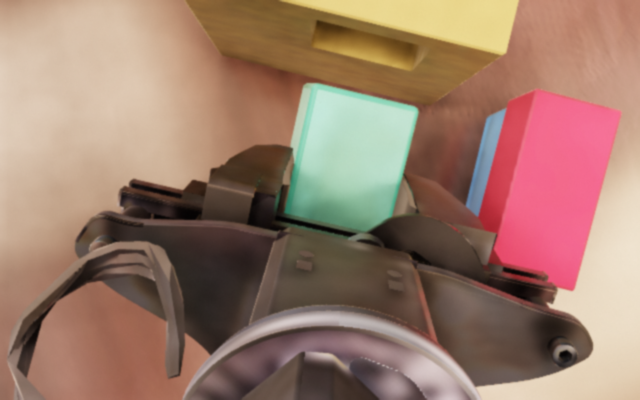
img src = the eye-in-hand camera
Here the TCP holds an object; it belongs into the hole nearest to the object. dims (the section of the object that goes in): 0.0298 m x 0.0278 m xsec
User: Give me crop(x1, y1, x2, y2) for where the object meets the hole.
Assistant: crop(220, 0, 590, 370)
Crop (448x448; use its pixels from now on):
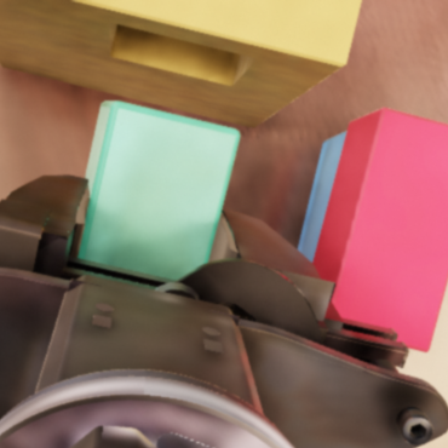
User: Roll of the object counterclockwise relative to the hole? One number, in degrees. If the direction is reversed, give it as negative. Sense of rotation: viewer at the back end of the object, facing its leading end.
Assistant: -8
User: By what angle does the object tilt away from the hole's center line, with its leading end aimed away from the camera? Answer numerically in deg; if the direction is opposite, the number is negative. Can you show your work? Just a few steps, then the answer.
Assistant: If it were straight, the object would be seen about 80° from end-on
It's seen about 89° from end-on
Its back end leans 89 - 80 = 9° away from the camera, so its leading end points toward the camera
Answer: -9
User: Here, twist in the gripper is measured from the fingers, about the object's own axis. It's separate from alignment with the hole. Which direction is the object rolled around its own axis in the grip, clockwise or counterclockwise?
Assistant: clockwise
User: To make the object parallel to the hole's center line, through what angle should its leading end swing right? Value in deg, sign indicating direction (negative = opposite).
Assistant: 0
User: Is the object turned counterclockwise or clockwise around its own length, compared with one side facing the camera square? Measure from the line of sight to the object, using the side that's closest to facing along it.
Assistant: clockwise
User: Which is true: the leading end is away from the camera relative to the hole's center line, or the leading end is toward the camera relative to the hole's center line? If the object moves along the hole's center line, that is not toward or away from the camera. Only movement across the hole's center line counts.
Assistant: toward
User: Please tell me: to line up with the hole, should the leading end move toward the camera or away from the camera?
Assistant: away
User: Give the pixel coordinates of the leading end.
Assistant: (167, 113)
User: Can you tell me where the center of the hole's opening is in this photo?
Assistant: (176, 57)
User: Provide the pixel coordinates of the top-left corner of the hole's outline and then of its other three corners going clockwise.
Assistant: (109, 22), (257, 58), (232, 86), (109, 56)
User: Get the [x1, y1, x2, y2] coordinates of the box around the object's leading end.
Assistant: [101, 98, 243, 130]
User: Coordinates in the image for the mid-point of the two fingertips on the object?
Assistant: (144, 235)
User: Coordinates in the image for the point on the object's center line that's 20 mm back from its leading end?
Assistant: (148, 195)
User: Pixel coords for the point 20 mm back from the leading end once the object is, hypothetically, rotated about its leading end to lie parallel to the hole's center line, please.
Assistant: (148, 196)
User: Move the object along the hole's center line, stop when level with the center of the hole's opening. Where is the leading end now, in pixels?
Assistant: (182, 52)
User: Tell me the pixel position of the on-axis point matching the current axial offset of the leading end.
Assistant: (162, 116)
